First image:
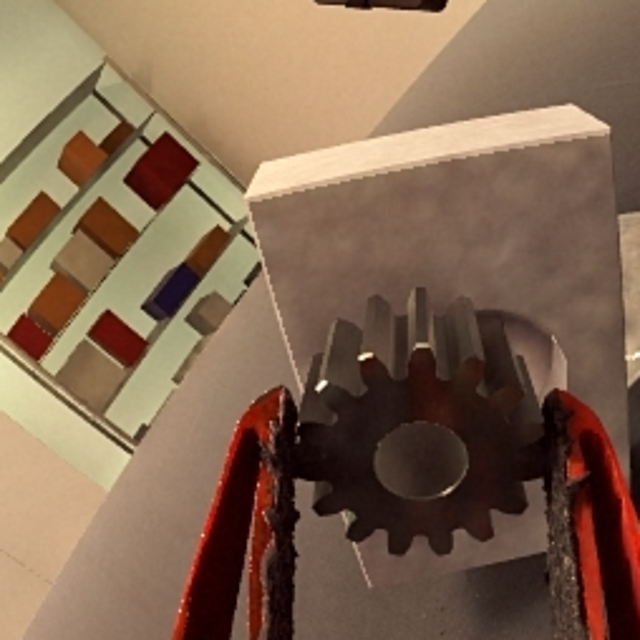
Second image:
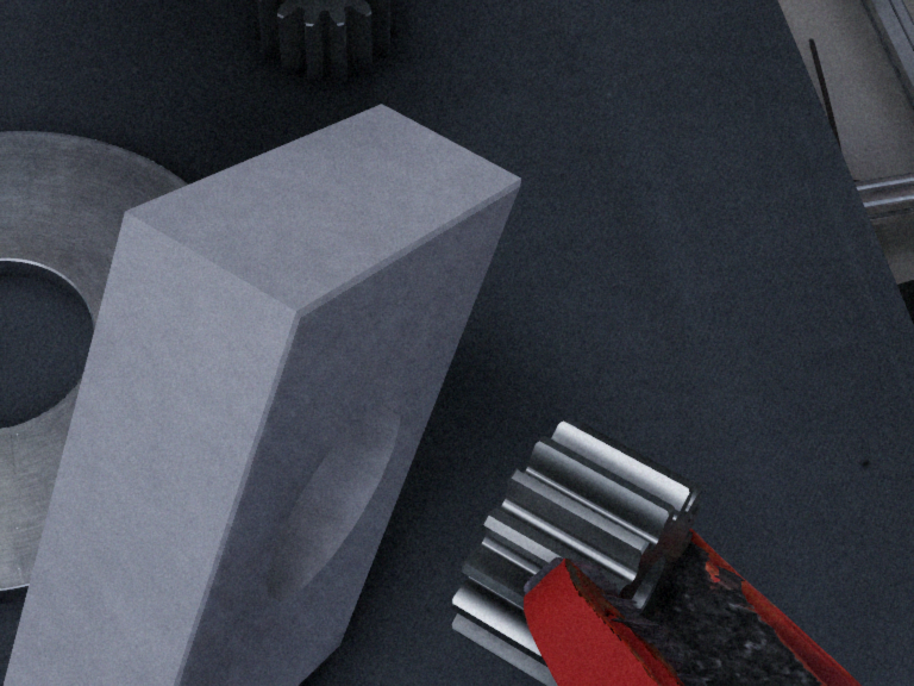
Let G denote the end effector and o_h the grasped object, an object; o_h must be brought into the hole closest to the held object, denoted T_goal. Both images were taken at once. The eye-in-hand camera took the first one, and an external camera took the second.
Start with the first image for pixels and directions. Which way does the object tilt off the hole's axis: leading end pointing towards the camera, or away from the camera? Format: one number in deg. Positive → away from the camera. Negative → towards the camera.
4
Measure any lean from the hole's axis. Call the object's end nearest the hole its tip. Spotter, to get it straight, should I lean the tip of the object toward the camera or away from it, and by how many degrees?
Toward the camera, 4°
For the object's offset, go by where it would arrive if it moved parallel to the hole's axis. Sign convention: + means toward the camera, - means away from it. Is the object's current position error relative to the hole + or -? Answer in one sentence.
The error is +.
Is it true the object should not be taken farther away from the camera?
No
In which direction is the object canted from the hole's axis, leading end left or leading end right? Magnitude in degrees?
3° right
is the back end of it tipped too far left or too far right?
left
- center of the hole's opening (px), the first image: [483, 388]
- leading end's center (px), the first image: [417, 389]
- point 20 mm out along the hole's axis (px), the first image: [497, 432]
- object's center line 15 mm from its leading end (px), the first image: [419, 430]
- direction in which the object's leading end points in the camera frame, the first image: [-0.10, -0.44, 0.89]
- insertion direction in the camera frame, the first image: [-0.17, -0.48, 0.86]
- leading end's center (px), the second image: [517, 525]
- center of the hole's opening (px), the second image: [335, 501]
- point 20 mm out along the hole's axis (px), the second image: [420, 553]
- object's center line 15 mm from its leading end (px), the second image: [591, 568]
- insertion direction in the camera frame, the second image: [-0.84, -0.48, 0.25]
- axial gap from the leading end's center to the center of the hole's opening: 0.0382 m
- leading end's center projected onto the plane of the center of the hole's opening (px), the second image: [336, 417]
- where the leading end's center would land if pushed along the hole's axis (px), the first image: [404, 305]
